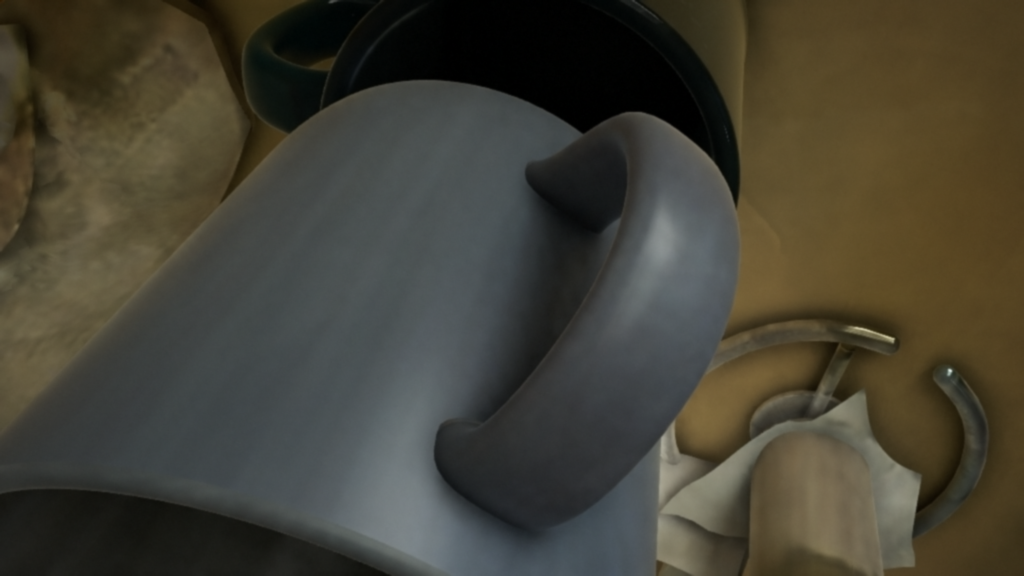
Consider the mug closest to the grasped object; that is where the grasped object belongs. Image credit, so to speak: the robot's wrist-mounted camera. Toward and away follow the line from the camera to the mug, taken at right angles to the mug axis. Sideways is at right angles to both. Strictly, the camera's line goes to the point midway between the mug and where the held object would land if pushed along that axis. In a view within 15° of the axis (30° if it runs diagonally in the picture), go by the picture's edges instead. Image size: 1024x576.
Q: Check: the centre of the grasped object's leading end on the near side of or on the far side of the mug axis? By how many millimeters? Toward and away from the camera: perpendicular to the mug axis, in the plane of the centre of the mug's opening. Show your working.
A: Leading end at (464, 254), mug at (517, 187)
Gap along the axis ≈ 31.4 mm
Pushed straight in, it lands at (503, 176)
Its miss has a component of 3.7 px to the near side
Scale that way ≈ 3.7 px/mm
Offset = 3.7 / 3.7 = 1.0 mm
=> Near side, 1.0 mm
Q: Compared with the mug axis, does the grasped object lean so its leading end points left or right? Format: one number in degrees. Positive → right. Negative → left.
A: -3
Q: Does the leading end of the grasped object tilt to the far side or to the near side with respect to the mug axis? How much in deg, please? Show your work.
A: Leading end at (464, 254)
50 mm back along its center line: (377, 463)
If it were straight, that would be at (370, 443)
The difference has a component of 16.4 px to the far side
At about 3.96 px/mm, that's 16.4 / 3.96 = 4.1 mm
Its back end leans asin(4.1 / 50) = 5° that way, so its leading end points to the near side
=> Near side, 5°
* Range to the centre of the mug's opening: 18.5 cm
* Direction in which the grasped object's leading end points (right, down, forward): [0.23, -0.67, 0.71]
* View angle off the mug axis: 33°
